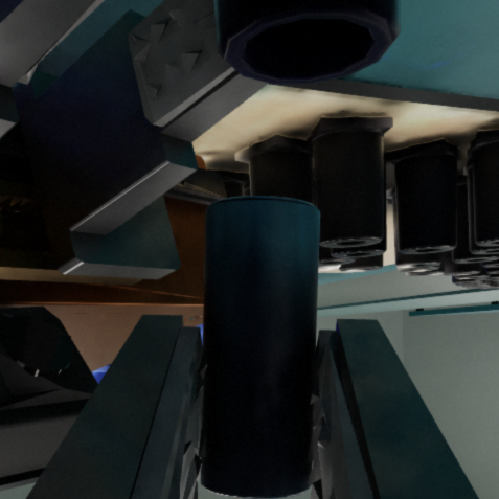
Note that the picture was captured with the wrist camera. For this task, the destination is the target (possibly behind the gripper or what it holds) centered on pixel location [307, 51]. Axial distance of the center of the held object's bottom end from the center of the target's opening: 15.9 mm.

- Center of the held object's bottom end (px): (262, 208)
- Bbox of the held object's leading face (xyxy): [205, 194, 320, 219]
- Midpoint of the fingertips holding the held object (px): (258, 385)
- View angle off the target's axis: 68 degrees
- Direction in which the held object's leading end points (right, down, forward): [0.03, -1.00, -0.09]
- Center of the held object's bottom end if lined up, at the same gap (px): (313, 205)
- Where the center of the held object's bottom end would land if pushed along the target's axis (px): (255, 54)
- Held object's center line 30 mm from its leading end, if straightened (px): (275, 476)
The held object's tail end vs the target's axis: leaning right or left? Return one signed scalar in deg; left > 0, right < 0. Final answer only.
4
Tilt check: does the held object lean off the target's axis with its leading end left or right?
Right
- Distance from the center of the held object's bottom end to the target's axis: 0.6 cm
